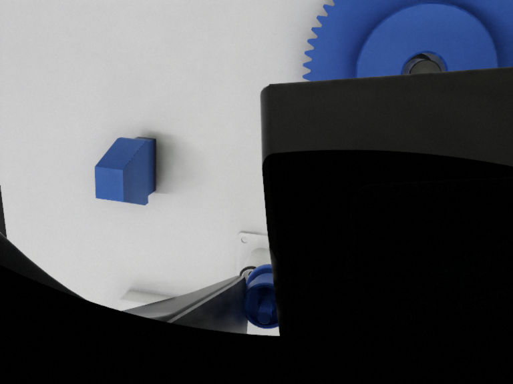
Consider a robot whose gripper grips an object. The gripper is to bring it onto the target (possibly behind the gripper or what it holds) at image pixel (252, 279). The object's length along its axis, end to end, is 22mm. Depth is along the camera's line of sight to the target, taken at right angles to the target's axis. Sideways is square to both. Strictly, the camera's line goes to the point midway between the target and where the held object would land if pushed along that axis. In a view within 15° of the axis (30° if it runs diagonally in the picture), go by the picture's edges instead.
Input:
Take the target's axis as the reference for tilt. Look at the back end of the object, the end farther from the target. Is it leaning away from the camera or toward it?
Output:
Toward it
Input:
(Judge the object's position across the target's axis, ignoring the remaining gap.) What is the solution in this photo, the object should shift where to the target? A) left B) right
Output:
A
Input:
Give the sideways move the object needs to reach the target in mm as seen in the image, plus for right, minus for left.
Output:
-5.9 mm
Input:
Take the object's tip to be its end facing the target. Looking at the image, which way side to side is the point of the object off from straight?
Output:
Left
